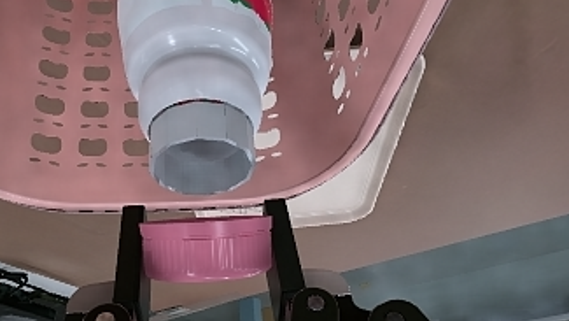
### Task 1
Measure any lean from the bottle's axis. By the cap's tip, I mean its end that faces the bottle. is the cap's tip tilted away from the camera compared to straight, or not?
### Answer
no
